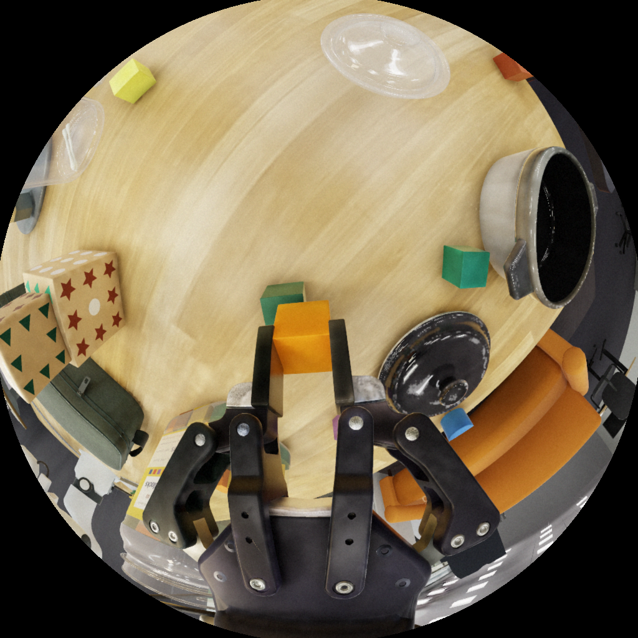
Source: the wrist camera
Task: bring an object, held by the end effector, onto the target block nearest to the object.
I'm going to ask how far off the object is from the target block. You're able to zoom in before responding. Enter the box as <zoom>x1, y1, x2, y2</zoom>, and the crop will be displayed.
<zoom>220, 220, 400, 400</zoom>
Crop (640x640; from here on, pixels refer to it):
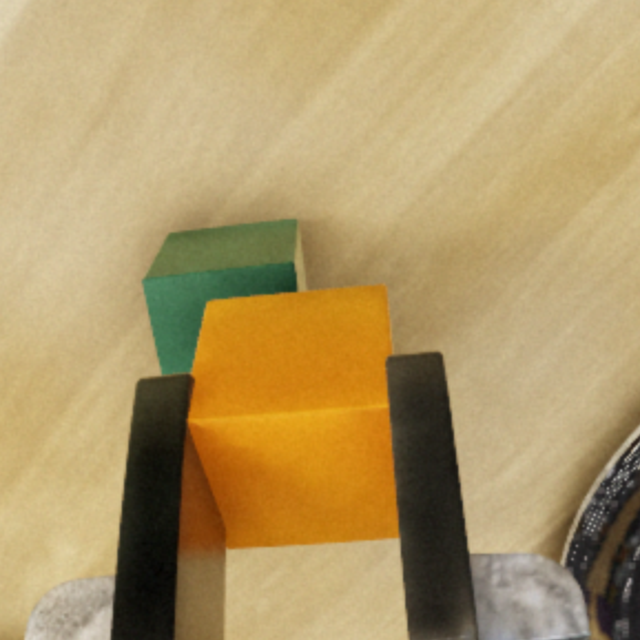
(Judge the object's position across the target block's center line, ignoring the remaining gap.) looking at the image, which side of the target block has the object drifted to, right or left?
right
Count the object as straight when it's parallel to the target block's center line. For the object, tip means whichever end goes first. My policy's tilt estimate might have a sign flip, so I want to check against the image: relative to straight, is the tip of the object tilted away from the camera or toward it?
The tip is tilted toward the camera.
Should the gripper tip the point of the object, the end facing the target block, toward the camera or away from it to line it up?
Away from it
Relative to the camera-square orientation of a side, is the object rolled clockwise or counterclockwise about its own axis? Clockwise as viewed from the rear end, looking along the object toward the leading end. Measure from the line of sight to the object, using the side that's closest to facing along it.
counterclockwise
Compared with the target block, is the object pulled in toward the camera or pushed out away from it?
Pulled in
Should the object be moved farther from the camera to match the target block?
Yes
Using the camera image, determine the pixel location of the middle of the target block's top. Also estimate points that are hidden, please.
(228, 342)
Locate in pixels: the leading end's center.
(307, 359)
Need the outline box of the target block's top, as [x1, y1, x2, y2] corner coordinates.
[139, 261, 313, 414]
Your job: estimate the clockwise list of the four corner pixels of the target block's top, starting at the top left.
(139, 279), (295, 261), (313, 400), (169, 414)
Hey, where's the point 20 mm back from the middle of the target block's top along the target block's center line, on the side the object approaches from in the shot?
(214, 401)
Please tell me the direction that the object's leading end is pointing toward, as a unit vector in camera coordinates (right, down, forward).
[-0.01, -0.64, 0.77]
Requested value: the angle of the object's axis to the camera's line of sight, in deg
40°
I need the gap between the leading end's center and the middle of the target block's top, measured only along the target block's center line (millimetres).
11.1 mm
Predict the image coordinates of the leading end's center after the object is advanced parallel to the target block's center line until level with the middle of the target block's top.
(308, 329)
